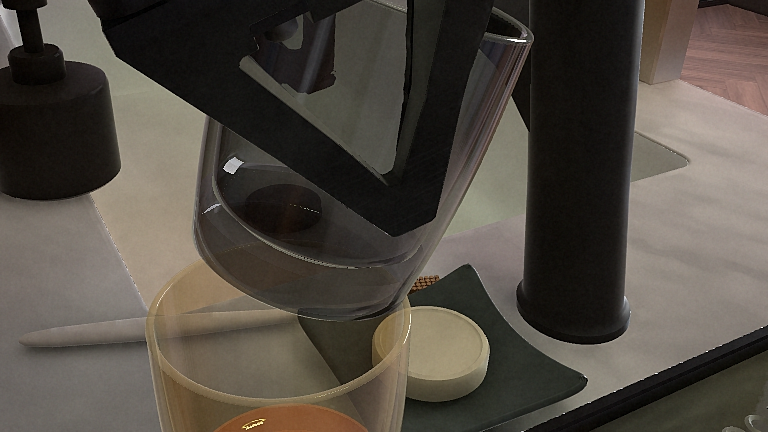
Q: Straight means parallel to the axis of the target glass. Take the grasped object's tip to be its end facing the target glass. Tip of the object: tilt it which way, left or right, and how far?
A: 18° to the right
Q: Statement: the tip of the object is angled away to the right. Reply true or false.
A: false
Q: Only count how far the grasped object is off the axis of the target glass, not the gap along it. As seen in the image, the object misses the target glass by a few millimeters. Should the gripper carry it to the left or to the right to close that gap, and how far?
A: To the left, 6.0 mm
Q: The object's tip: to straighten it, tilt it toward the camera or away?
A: Away, by 4°.
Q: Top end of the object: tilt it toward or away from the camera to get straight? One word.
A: toward
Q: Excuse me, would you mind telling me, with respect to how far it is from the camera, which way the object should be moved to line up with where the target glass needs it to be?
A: Nearer the camera
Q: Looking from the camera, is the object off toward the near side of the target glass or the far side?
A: Far side
